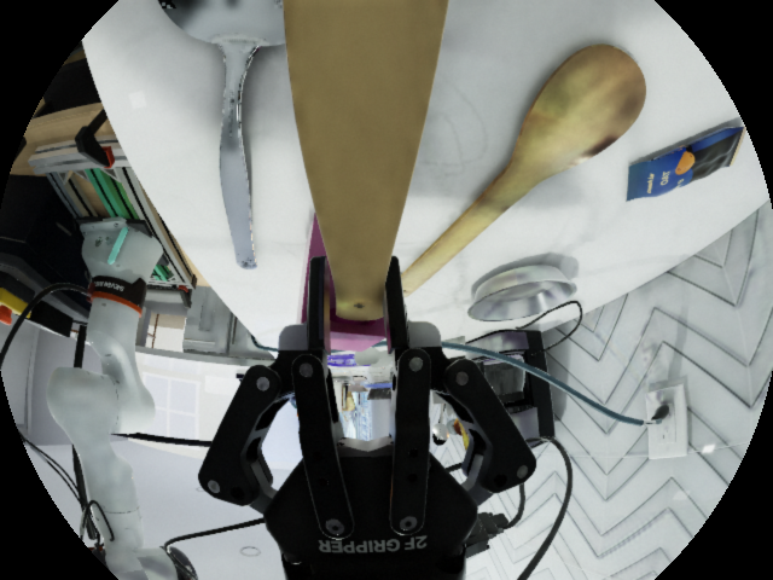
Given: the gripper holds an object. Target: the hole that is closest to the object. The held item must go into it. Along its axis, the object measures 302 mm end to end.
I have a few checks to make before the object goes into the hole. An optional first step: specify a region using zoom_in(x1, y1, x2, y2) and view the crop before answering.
zoom_in(230, 180, 510, 460)
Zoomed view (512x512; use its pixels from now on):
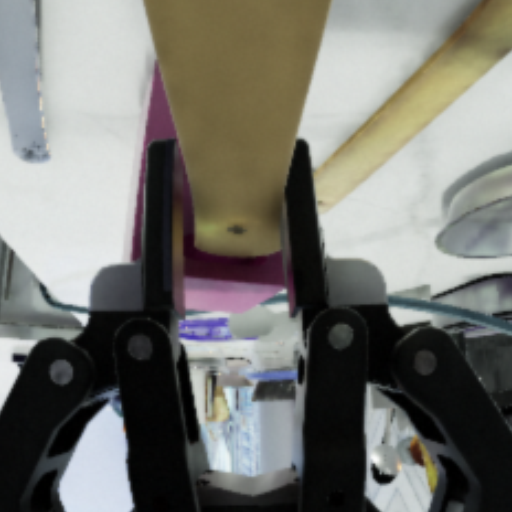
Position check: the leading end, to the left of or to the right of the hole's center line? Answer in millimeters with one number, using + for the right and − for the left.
3.9
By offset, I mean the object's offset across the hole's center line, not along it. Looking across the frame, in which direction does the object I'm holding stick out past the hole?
To the right.
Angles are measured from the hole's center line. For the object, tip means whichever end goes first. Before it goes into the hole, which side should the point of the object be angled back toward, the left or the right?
It should be angled back toward the left.
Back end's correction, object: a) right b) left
a
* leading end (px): (238, 247)
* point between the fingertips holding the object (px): (237, 159)
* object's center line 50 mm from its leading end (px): (237, 176)
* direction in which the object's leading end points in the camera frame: [-0.08, 0.37, 0.92]
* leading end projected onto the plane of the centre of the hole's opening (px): (235, 250)
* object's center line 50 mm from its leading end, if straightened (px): (310, 176)
